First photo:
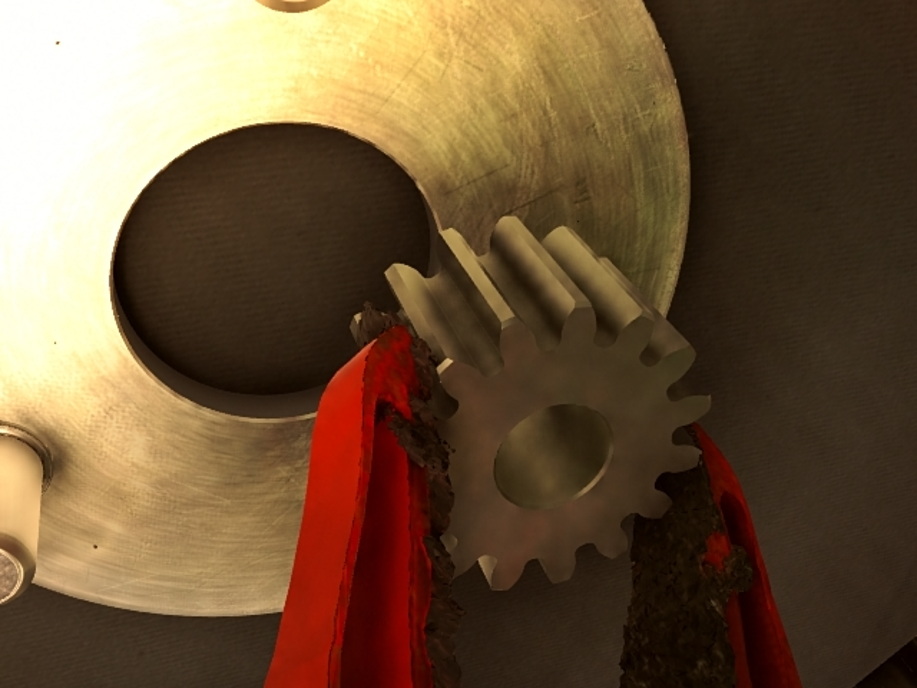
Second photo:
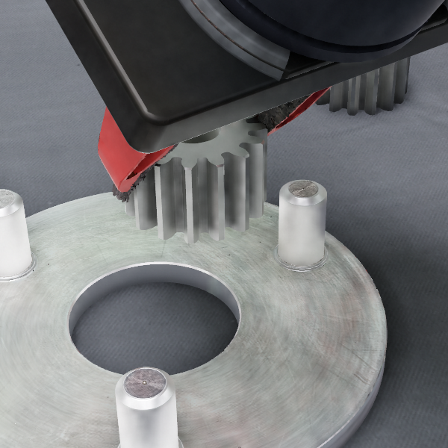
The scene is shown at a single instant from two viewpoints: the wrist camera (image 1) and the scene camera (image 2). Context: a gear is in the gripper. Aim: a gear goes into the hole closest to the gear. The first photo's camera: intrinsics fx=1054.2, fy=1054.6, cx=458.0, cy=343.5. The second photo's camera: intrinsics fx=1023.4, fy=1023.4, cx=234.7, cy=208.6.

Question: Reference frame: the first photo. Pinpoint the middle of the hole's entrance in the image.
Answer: [285, 283]
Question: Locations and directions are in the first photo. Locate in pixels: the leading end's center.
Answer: [488, 354]
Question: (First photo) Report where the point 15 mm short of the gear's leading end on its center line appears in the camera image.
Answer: [525, 412]
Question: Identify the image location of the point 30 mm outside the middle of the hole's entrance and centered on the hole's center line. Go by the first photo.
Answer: [319, 386]
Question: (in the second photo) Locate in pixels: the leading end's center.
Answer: [195, 202]
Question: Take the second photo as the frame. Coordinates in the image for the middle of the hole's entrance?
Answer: [154, 315]
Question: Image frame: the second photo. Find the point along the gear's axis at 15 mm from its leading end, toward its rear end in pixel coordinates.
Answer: [194, 159]
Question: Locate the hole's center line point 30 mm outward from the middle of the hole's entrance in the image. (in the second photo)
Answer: [149, 234]
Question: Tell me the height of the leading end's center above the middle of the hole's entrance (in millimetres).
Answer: 25.8
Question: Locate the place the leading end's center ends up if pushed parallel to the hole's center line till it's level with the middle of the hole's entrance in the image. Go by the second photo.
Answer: [198, 270]
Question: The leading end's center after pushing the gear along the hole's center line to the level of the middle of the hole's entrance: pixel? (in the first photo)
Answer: [439, 273]
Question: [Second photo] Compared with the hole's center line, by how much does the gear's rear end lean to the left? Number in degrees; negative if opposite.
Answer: 0
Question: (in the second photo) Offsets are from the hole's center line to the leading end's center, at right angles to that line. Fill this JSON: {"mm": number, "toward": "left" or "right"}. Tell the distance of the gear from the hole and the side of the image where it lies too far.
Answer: {"mm": 13.9, "toward": "right"}
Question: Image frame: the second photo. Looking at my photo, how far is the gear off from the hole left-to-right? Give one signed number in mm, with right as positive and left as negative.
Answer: +13.9 mm
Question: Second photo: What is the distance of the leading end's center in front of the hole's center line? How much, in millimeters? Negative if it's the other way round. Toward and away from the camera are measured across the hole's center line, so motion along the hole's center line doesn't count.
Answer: -20.5
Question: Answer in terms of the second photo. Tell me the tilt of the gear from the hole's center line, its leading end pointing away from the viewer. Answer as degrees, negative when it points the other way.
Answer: -1
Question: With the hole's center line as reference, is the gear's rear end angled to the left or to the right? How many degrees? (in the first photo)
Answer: 1 degree right
